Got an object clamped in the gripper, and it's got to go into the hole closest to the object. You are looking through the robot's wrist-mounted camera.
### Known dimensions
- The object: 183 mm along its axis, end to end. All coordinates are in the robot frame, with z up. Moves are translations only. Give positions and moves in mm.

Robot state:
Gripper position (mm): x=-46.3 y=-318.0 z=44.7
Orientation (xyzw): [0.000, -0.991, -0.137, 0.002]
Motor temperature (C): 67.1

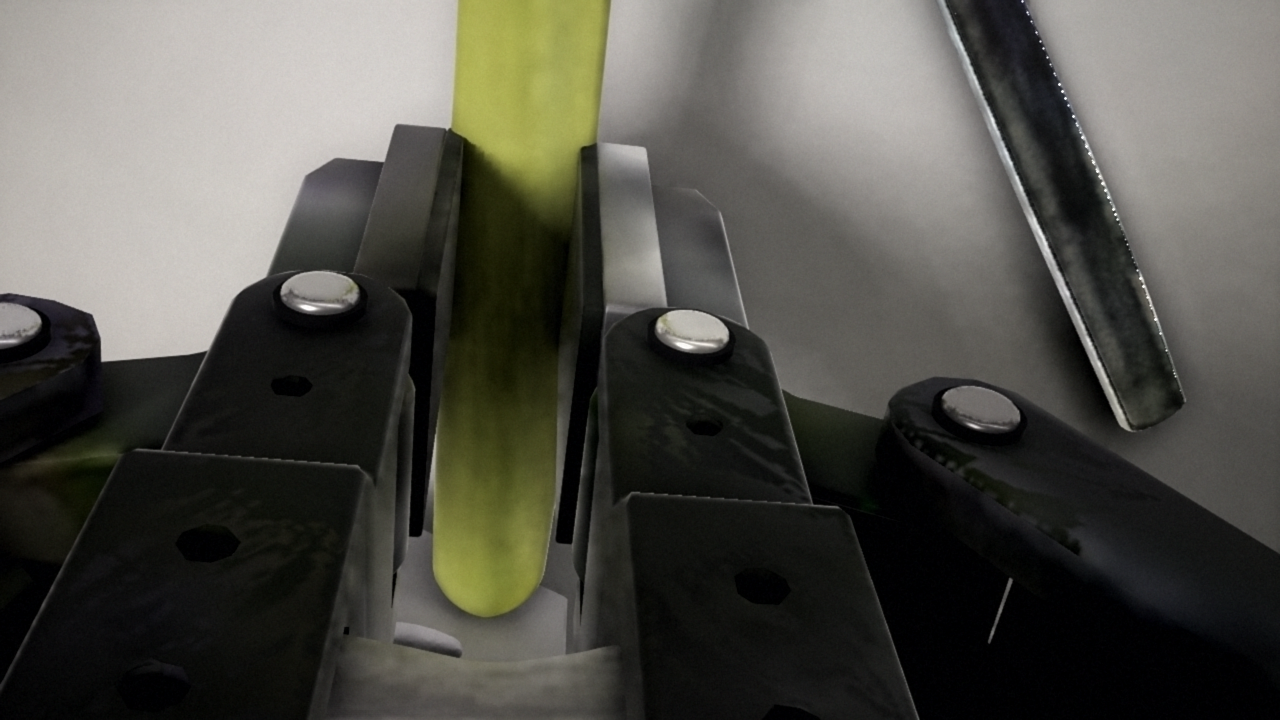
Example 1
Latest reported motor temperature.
67.1 C
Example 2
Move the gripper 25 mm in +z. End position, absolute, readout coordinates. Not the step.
x=-46.3 y=-318.0 z=69.7
